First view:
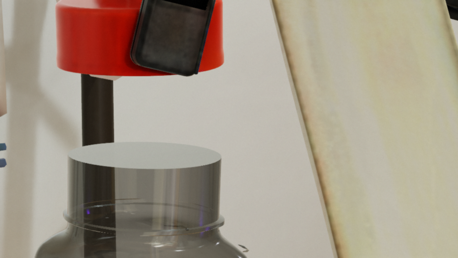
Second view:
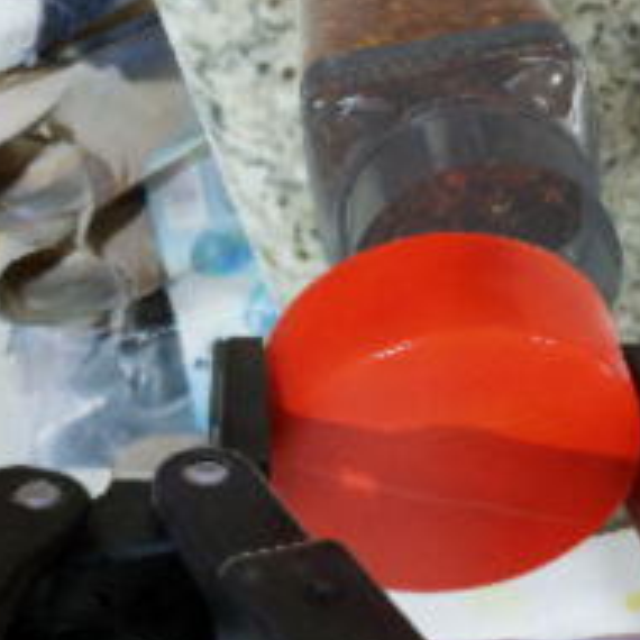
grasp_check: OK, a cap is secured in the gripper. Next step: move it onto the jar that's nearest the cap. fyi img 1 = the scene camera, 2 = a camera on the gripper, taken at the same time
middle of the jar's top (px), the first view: (144, 154)
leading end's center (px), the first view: (140, 65)
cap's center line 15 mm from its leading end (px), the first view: (139, 20)
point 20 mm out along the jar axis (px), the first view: (145, 93)
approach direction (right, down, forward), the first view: [-0.02, 0.99, 0.15]
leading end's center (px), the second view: (438, 377)
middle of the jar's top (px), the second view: (486, 287)
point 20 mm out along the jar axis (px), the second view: (505, 357)
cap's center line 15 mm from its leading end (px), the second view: (450, 447)
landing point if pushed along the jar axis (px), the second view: (419, 276)
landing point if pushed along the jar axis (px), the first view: (139, 148)

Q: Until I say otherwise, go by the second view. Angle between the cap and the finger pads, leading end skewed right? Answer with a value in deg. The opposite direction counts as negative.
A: -0.2

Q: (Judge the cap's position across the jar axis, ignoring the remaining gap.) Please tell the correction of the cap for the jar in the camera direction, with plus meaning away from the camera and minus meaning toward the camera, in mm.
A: +6 mm

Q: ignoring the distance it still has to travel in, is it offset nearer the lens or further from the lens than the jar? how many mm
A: nearer the lens, 6 mm

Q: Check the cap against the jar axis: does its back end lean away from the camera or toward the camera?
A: away
